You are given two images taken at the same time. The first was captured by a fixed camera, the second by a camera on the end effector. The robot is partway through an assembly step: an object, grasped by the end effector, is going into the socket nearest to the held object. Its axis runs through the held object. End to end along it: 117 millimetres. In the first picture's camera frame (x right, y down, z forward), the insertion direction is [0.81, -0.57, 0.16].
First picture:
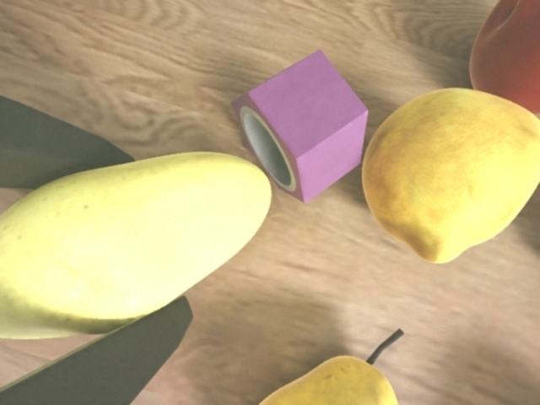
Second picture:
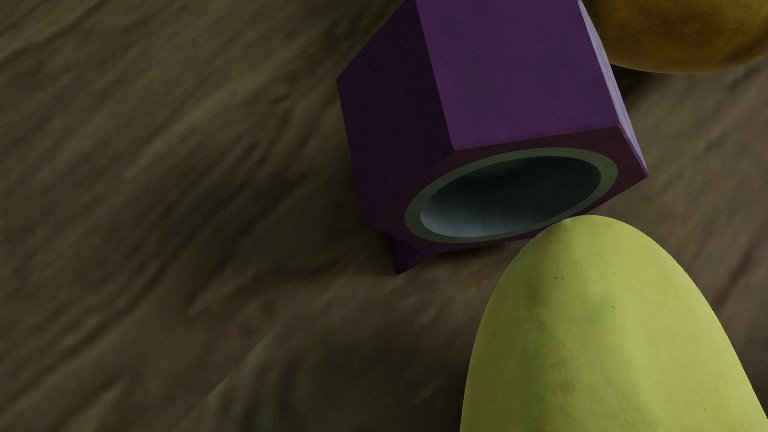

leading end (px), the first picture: (268,181)
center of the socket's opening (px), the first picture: (266,151)
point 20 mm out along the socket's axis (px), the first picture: (230,175)
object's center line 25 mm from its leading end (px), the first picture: (214,203)
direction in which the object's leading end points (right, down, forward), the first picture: [0.91, -0.38, 0.14]
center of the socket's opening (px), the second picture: (509,199)
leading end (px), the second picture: (585,220)
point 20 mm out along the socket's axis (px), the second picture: (536,294)
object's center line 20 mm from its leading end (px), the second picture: (594,321)
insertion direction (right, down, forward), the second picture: [-0.19, -0.90, 0.38]
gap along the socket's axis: 8.2 mm
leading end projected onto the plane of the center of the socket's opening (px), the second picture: (573,182)
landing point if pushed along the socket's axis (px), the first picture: (283,171)
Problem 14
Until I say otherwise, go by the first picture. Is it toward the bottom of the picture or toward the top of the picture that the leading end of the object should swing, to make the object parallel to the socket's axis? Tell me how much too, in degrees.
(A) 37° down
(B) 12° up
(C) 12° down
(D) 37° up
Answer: B
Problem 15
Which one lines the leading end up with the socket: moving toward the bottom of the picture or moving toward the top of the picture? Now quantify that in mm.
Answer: 11.4 mm up
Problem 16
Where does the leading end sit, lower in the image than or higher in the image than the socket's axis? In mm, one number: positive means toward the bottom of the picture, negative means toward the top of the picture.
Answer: 11.4
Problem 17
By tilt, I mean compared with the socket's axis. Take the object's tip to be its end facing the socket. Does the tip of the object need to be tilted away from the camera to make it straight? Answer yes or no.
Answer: yes
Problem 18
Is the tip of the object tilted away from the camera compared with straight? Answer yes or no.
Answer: no
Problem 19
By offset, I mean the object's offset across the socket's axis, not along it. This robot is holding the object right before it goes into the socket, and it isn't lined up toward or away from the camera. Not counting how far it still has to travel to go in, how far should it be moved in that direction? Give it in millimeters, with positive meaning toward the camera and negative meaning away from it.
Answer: -5.7 mm
